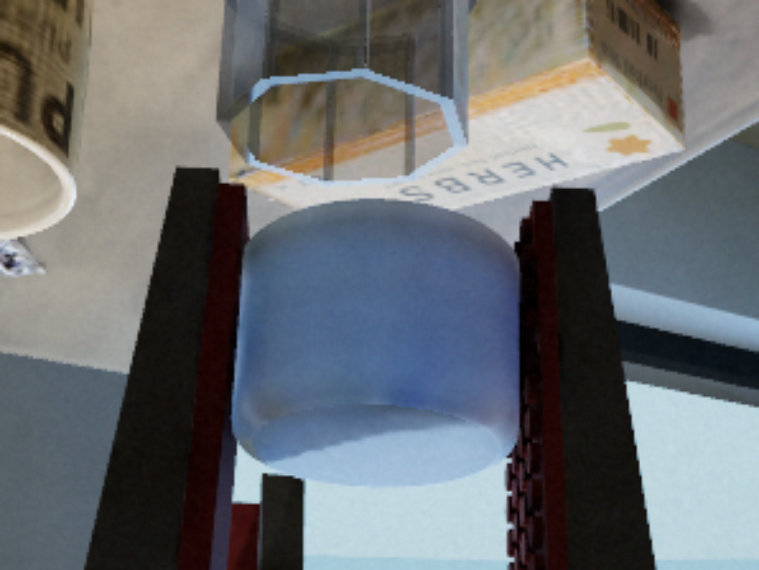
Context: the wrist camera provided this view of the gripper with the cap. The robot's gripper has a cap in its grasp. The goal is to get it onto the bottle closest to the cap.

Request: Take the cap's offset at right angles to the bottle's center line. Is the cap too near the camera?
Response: No
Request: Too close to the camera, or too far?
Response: Too far.
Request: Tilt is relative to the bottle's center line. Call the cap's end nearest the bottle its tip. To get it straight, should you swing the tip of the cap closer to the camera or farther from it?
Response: closer
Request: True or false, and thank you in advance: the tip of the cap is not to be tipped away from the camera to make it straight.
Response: True
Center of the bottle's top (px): (343, 133)
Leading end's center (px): (380, 263)
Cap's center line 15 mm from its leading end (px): (376, 384)
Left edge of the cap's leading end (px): (241, 258)
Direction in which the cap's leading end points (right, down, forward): [0.03, -0.89, 0.45]
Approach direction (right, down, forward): [0.02, -0.93, 0.36]
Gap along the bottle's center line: 7.5 mm
